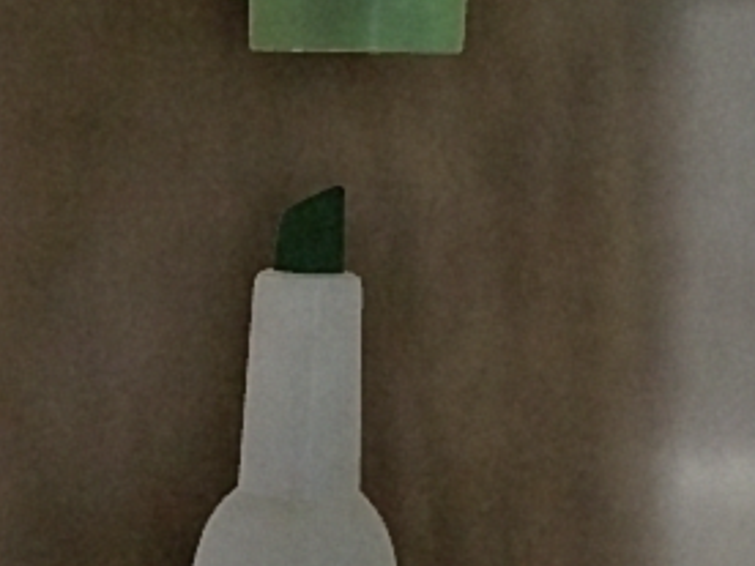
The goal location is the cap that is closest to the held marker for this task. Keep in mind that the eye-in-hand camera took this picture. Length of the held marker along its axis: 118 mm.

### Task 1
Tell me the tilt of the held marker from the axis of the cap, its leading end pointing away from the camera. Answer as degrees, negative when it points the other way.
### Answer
2.5
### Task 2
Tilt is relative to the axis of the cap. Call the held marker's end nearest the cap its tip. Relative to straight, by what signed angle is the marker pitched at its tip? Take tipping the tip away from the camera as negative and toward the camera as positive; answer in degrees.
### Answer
-2.5°
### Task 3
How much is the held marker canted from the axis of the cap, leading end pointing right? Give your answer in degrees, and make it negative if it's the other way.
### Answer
1.1
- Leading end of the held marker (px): (323, 184)
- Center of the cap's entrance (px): (355, 51)
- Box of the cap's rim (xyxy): [290, 50, 420, 52]
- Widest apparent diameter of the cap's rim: 130 px
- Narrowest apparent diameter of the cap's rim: 1 px
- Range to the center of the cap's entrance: 14.5 cm
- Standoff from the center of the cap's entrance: 10 mm
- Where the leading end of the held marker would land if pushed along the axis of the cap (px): (326, 50)
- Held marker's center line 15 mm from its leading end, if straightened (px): (318, 384)
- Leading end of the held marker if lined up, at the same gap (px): (351, 183)
